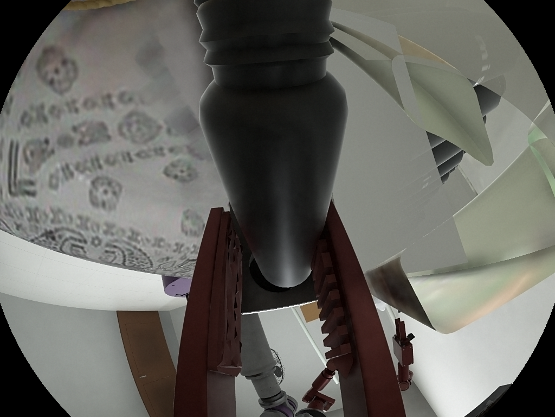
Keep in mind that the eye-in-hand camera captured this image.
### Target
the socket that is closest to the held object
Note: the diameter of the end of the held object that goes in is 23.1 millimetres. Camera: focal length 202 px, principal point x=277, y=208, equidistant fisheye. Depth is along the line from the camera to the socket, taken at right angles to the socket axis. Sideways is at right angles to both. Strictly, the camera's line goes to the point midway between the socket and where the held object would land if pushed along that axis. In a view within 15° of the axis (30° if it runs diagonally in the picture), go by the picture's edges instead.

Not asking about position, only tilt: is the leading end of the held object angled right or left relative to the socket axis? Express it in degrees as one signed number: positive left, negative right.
-12

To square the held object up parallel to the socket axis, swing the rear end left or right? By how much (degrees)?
right, 12°

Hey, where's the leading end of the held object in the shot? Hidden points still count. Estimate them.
x=286, y=262

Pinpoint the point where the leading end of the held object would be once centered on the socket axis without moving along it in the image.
x=278, y=262

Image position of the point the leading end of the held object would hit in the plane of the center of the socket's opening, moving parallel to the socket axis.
x=284, y=265

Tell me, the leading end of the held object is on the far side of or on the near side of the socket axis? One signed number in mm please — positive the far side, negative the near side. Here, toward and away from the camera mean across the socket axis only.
2

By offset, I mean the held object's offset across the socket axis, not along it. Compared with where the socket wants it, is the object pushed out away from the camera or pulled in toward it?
Pushed out

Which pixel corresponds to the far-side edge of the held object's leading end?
x=298, y=241

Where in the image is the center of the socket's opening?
x=276, y=265

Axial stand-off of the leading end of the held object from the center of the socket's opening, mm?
5 mm
